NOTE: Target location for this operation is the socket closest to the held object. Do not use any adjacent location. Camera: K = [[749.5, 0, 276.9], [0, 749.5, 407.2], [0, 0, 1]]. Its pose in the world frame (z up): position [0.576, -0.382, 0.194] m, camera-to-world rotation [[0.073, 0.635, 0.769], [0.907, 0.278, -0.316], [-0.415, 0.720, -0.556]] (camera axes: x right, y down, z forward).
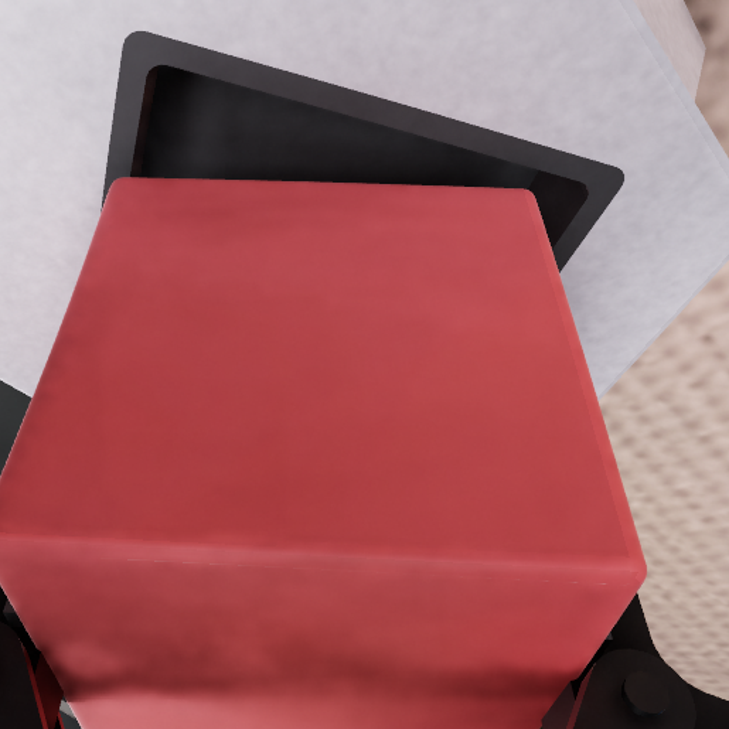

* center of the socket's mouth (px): [311, 298]
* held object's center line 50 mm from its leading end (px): [304, 553]
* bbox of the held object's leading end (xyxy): [106, 170, 536, 452]
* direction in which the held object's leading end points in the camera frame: [0.05, -0.75, 0.66]
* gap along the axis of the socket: 3.9 mm
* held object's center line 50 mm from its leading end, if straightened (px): [304, 556]
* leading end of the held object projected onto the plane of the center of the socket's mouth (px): [312, 322]
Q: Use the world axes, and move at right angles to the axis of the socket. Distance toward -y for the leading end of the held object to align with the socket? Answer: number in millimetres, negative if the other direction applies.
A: -0.1
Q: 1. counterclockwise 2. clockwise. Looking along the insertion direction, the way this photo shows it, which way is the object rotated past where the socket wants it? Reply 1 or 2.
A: 1
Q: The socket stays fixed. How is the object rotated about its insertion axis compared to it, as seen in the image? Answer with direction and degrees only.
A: counterclockwise 14.9 degrees
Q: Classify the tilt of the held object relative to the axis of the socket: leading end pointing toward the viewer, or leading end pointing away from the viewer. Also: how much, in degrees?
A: away, 1.0 deg
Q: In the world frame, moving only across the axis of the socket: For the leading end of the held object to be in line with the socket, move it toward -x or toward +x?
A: -x
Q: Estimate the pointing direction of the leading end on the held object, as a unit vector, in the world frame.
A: [0.04, -0.37, -0.93]
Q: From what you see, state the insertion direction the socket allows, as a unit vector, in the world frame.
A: [0.02, -0.37, -0.93]
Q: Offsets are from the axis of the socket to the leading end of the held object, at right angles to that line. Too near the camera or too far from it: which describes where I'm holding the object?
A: Too far from it.
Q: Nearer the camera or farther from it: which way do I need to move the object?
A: Nearer the camera.
